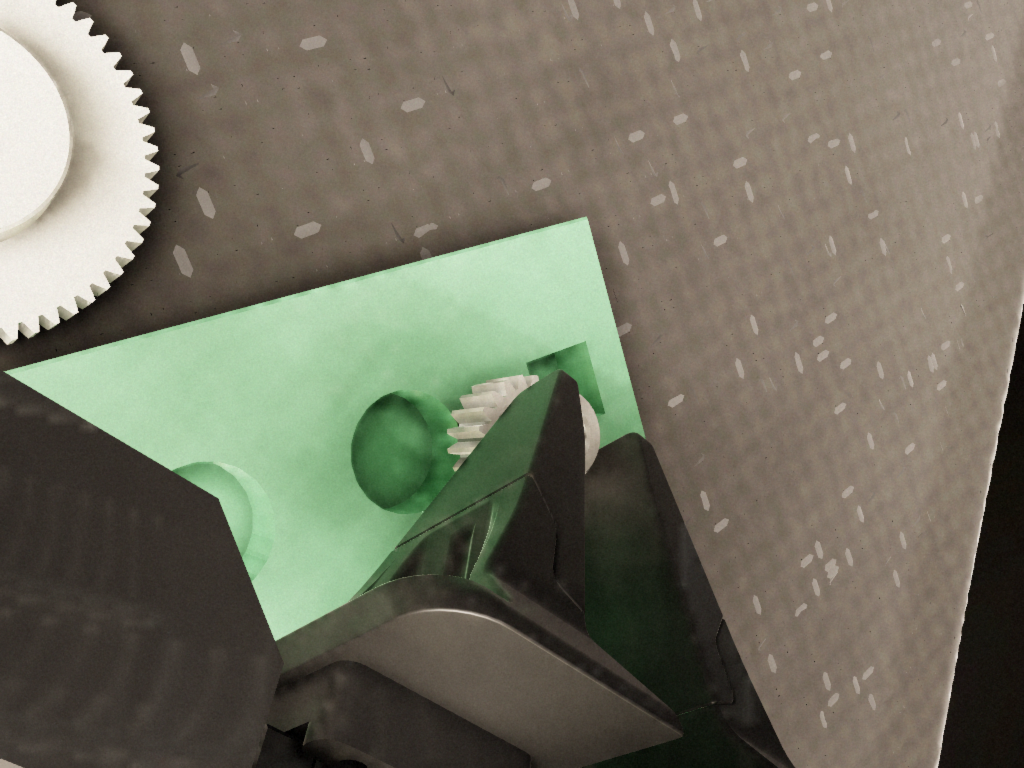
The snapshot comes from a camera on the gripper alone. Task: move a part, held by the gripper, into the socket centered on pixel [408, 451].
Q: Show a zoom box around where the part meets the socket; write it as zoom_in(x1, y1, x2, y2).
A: zoom_in(250, 240, 660, 650)
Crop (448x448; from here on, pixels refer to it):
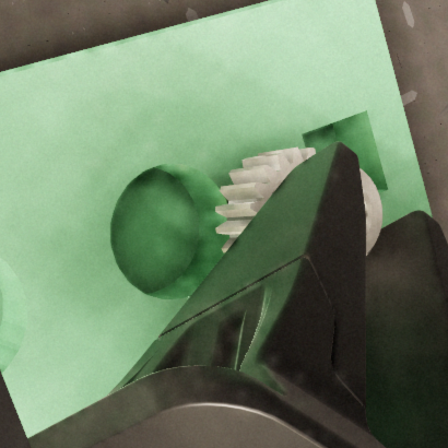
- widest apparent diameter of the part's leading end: 131 px
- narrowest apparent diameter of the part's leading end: 106 px
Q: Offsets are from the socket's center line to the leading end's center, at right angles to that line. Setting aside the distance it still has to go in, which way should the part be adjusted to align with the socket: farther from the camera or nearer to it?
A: Nearer
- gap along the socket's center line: 9 mm
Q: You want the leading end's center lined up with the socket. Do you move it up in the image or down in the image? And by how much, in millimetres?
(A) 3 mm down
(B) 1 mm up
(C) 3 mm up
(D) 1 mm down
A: A
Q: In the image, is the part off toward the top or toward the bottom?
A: Top
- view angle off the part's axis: 36 degrees
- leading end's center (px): (270, 218)
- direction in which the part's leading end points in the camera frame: [-0.59, 0.09, 0.80]
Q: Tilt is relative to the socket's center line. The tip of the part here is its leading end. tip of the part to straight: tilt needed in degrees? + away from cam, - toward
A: +3°
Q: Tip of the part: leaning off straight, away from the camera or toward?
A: Toward
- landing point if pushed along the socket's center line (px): (243, 217)
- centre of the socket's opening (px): (173, 231)
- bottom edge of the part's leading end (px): (270, 284)
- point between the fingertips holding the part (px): (354, 190)
